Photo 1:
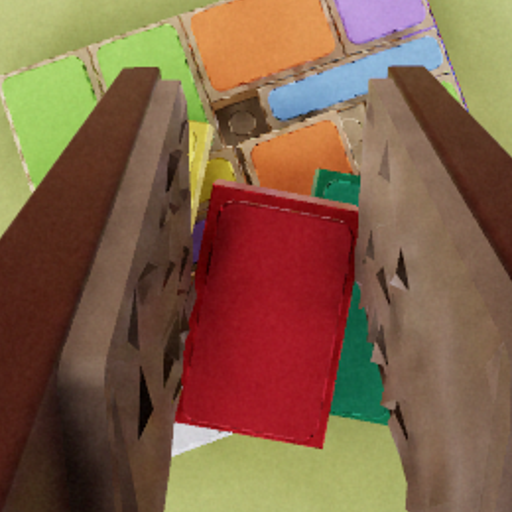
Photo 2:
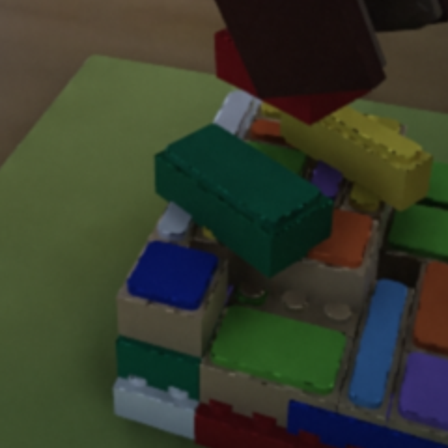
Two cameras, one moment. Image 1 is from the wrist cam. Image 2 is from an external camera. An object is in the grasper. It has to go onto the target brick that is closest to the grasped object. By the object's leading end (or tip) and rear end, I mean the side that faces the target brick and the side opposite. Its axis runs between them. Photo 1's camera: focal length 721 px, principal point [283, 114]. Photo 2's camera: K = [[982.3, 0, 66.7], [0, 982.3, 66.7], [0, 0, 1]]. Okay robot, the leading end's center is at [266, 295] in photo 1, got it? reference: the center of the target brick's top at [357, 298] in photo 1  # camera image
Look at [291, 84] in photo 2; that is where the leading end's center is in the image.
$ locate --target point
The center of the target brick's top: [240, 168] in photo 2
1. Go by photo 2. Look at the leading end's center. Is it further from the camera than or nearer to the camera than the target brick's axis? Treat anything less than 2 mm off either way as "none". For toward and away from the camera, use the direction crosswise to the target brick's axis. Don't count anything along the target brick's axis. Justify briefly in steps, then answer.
Leading end at [291, 84], target brick at [240, 168]
Gap along the axis ≈ 13.7 mm
Pushed straight on, it lands at [288, 143]
Its miss has a component of 27.4 px further from the camera
Scale that way ≈ 3.15 px/mm
Offset = 27.4 / 3.15 = 8.7 mm
So: further

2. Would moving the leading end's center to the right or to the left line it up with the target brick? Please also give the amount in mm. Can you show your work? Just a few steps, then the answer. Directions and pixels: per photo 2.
Leading end at [291, 84], target brick at [240, 168]
Gap along the axis ≈ 13.7 mm
Pushed straight on, it lands at [288, 143]
Its miss has a component of 46.6 px to the right
Scale that way ≈ 5.36 px/mm
Offset = 46.6 / 5.36 = 8.7 mm
So: left, 8.7 mm
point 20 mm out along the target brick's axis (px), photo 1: [381, 330]
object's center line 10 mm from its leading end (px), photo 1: [267, 317]
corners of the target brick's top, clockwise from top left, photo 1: [326, 176], [427, 196], [388, 422], [284, 402]
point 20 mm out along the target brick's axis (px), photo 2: [242, 78]
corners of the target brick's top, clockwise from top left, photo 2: [161, 147], [213, 120], [326, 191], [271, 224]
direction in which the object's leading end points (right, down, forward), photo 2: [0.12, 0.86, 0.49]
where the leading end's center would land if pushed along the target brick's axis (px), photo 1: [266, 278]

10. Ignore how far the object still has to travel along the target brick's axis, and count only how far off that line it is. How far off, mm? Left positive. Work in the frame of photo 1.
12.0 mm

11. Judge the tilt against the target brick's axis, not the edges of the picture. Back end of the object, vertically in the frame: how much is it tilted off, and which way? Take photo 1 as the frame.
3°, down

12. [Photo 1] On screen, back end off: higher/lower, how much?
Lower, 3°
